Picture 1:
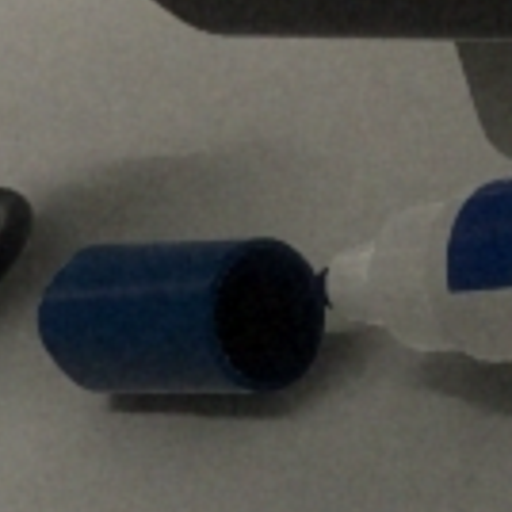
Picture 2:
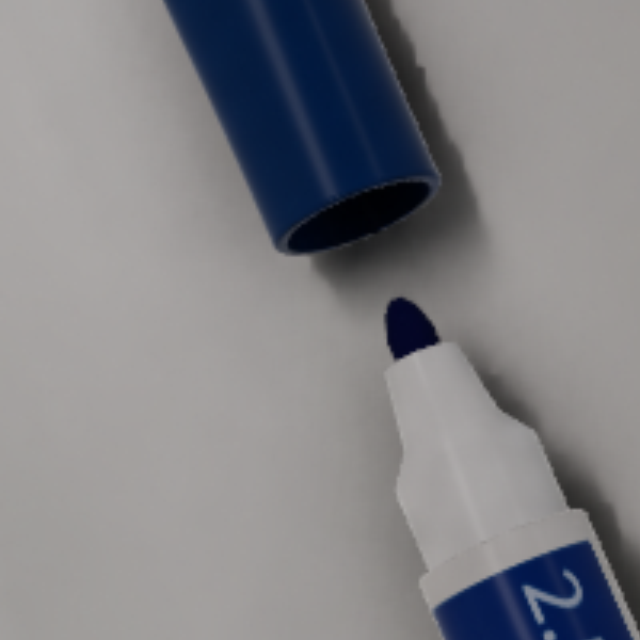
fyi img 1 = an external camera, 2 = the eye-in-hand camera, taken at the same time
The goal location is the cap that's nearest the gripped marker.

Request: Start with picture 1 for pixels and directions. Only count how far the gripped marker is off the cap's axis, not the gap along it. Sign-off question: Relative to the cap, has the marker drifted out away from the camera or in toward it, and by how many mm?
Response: In toward the camera, 1.1 mm
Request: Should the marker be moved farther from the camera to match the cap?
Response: Yes
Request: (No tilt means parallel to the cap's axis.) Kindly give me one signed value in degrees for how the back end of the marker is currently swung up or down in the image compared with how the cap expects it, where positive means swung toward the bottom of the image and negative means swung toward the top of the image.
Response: -2°
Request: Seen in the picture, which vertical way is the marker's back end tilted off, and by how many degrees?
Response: Up, 2°
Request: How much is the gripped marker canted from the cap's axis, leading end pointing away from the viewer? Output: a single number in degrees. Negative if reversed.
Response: 1
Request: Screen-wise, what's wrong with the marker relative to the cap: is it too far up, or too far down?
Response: It's too far up on the screen.
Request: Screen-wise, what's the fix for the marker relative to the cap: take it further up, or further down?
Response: Take it further down on the screen.
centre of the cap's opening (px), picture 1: [267, 315]
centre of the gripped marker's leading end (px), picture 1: [313, 288]
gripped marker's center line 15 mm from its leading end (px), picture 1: [417, 279]
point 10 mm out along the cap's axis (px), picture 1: [331, 314]
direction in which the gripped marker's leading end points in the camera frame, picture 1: [-0.60, -0.02, 0.80]
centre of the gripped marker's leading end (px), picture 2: [394, 298]
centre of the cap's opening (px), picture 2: [359, 217]
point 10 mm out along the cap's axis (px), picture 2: [403, 317]
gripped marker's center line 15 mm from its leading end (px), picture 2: [461, 452]
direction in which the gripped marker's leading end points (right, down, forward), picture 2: [-0.40, -0.90, 0.15]
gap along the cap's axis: 8.8 mm
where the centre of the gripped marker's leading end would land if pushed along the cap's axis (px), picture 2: [356, 209]
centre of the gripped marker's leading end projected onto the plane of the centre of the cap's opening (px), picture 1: [258, 291]
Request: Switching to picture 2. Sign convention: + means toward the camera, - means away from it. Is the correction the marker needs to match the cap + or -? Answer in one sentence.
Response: The correction is -.
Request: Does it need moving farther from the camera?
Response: Yes.
